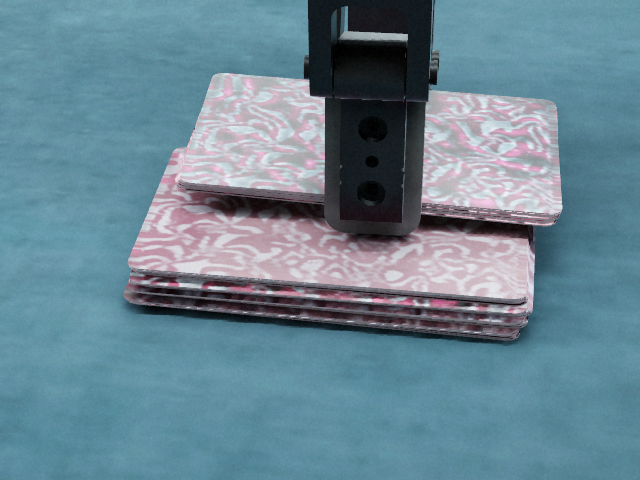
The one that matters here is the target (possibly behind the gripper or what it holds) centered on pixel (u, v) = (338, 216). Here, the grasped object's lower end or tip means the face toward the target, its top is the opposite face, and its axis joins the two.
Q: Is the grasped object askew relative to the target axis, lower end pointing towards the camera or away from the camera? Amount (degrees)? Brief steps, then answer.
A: If it were straight, the grasped object would be seen about 62° from end-on
It's seen about 61° from end-on
Its top leans 62 - 61 = 1° towards the camera, so its lower end points away from the camera
So: 1° away
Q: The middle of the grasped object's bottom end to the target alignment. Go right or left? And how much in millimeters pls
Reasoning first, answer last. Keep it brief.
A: Lower end at (373, 148), target at (338, 216)
Gap along the axis ≈ 5.2 mm
Pushed straight on, it lands at (372, 167)
Its miss has a component of 32.7 px right
Scale that way ≈ 4.13 px/mm
Offset = 32.7 / 4.13 = 7.9 mm
So: 7.9 mm left
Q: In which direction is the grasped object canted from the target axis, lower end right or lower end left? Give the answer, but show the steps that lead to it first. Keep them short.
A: Lower end at (373, 148)
10 mm back along its center line: (376, 112)
If it were straight, that would be at (375, 112)
The difference has a component of 1.2 px right
At about 4.11 px/mm, that's 1.2 / 4.11 = 0.3 mm
Its top leans asin(0.3 / 10) = 2° that way, so its lower end points left
So: Left
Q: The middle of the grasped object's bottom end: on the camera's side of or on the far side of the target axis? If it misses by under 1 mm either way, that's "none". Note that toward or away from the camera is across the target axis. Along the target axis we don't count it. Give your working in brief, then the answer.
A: Lower end at (373, 148), target at (338, 216)
Gap along the axis ≈ 5.2 mm
Pushed straight on, it lands at (372, 167)
Its miss has a component of 50.7 px away from the camera
Scale that way ≈ 2.06 px/mm
Offset = 50.7 / 2.06 = 24.6 mm
So: Far side
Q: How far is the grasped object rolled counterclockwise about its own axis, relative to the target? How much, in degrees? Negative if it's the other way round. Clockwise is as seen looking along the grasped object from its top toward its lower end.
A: 1
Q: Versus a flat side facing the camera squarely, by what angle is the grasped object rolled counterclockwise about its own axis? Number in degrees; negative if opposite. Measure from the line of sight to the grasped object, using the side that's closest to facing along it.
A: -3
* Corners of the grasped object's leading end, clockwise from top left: (213, 79), (555, 111), (557, 227), (172, 190)
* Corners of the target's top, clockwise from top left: (174, 143), (532, 170), (528, 301), (122, 268)
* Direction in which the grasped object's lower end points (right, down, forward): [-0.05, 0.85, 0.53]
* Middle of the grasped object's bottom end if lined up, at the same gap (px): (339, 197)
